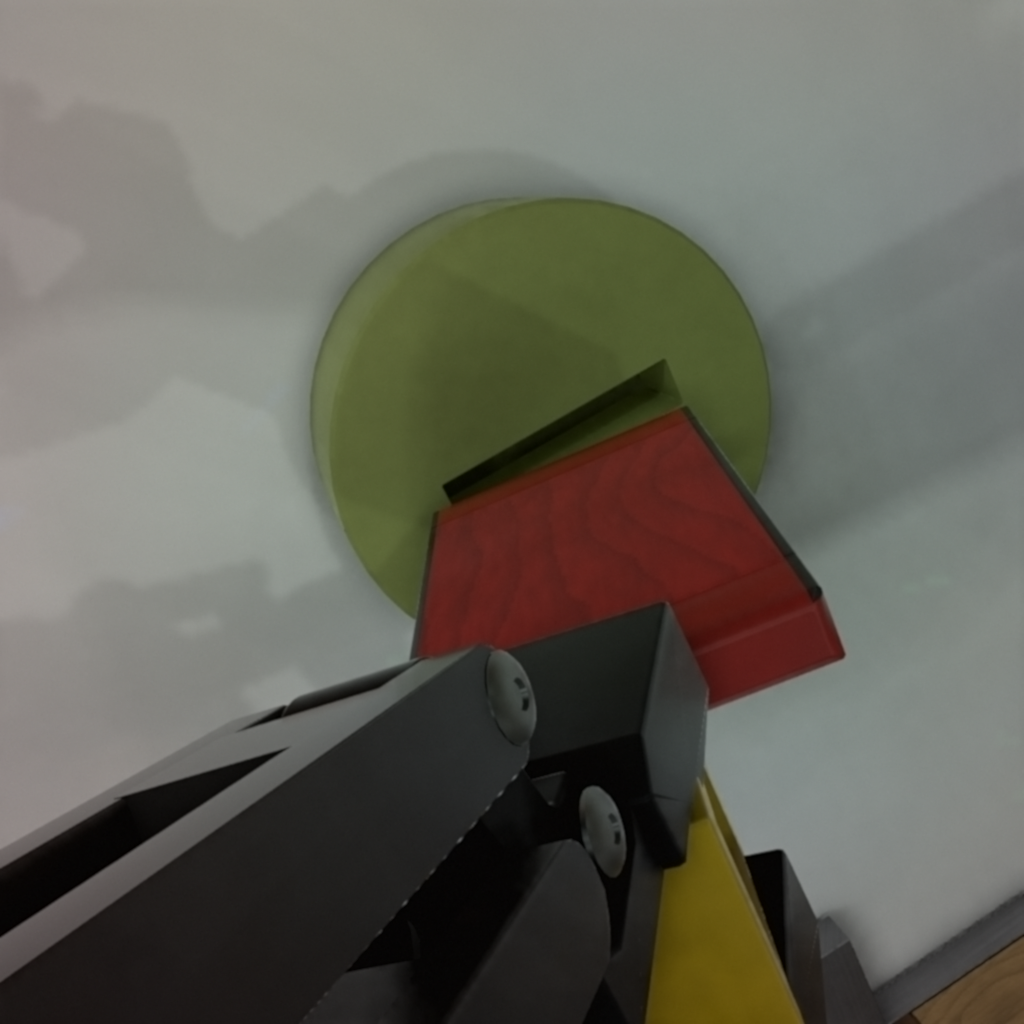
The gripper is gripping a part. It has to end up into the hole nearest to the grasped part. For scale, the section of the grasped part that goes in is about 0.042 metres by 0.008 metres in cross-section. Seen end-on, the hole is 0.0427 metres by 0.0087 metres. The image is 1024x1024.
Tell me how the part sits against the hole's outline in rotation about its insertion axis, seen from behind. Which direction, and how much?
Clockwise, 1.8 degrees
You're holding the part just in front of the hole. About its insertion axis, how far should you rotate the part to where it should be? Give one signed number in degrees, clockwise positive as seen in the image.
-1.8°
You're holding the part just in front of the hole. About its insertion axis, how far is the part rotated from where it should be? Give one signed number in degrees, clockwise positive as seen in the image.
+1.8°
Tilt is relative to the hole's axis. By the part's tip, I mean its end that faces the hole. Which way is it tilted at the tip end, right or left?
right
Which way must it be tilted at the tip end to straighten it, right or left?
left
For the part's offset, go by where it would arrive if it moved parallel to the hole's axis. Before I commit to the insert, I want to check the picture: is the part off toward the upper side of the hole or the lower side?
It's off toward the lower side in the picture.
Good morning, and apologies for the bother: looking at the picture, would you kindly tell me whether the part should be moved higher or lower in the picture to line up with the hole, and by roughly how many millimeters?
Higher, by 3 mm
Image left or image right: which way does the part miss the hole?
Image left
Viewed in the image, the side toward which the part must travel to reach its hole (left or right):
Right
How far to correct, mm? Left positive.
-4 mm
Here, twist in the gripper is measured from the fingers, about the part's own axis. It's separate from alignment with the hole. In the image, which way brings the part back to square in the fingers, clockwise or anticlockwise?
anticlockwise
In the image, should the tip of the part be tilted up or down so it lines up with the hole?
down
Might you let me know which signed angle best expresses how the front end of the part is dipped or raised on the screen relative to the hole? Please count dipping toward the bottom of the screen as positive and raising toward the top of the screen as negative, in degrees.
-2.6°
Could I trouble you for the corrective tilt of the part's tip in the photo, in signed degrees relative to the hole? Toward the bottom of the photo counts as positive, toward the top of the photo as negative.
+2.6°
